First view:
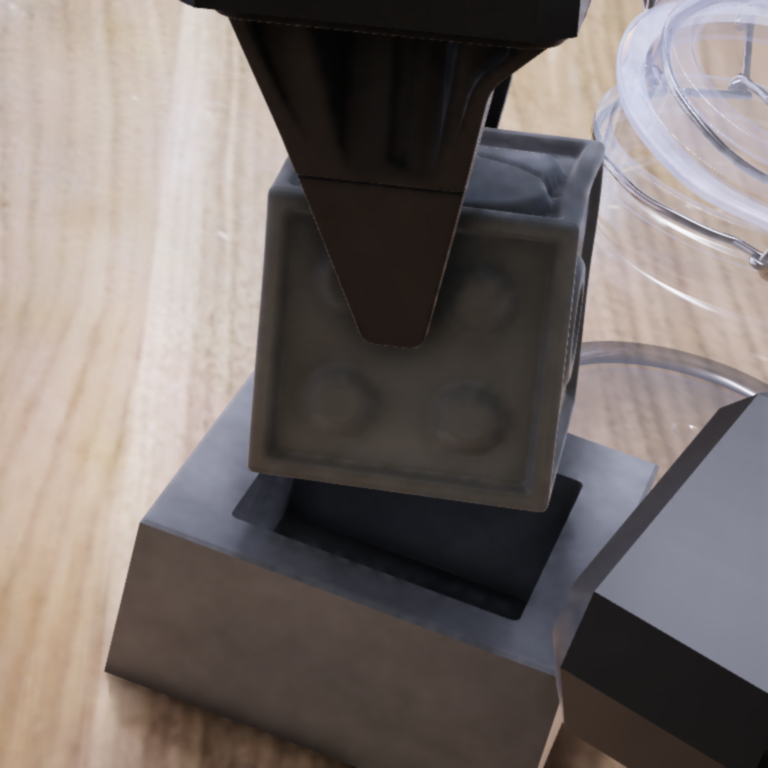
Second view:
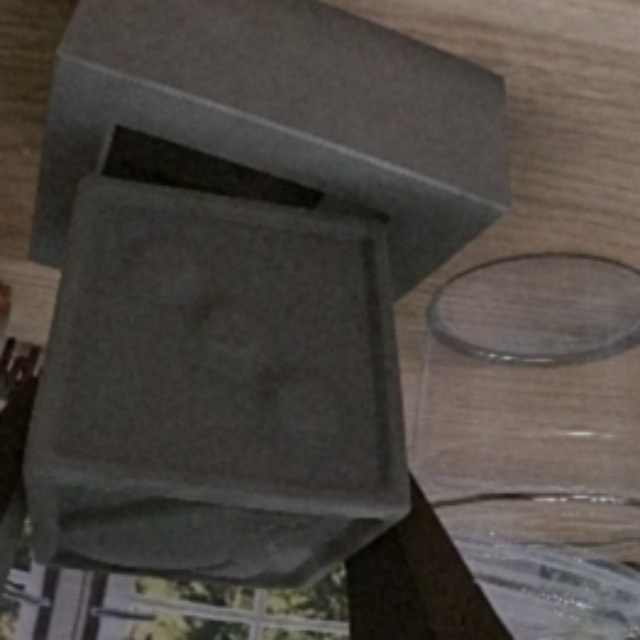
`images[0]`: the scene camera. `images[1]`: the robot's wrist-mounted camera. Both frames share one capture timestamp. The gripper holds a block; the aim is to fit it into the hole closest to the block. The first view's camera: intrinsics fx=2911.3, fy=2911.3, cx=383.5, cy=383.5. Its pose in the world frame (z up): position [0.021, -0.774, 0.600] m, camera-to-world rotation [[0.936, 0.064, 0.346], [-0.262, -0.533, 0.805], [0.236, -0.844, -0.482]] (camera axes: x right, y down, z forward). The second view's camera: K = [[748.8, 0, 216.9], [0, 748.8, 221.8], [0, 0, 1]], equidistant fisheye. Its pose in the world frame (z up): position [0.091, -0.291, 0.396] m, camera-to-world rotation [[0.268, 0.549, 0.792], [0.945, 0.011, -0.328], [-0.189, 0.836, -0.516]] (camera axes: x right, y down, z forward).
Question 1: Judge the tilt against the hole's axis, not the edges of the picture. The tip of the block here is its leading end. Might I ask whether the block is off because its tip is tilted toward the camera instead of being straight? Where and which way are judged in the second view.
No

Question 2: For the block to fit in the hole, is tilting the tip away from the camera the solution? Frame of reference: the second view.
No

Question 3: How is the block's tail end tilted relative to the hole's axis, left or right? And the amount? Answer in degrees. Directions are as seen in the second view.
Right, 7°

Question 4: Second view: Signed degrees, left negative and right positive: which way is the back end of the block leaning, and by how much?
+7°

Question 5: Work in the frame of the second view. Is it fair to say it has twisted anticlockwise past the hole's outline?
Yes

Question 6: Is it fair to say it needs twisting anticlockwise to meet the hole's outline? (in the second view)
No

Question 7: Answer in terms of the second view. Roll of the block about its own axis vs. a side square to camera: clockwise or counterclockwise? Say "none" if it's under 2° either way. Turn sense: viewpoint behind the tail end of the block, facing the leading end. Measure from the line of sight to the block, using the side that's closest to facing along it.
Clockwise

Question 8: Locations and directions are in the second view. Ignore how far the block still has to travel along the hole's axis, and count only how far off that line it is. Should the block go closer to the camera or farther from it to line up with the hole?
Farther

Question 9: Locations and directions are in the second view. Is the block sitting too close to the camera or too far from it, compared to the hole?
Too close
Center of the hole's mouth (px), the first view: (413, 498)
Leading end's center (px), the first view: (416, 439)
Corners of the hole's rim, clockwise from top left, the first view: (319, 387), (584, 483), (518, 622), (229, 515)
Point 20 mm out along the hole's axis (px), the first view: (439, 410)
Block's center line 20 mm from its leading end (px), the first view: (426, 339)
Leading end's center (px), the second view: (209, 283)
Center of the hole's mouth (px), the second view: (214, 237)
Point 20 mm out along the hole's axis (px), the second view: (195, 322)
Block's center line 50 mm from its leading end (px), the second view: (195, 524)
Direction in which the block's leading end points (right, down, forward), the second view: [0.04, -0.76, 0.65]
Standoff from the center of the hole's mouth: 12.1 mm
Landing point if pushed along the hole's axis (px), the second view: (220, 233)
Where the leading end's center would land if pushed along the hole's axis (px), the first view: (401, 492)

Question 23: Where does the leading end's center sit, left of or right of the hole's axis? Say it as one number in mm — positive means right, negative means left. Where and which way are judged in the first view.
-2.6

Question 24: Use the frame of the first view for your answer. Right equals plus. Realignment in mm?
2.6 mm

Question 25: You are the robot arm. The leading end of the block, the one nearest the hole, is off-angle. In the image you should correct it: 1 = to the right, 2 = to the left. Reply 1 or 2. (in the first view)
2
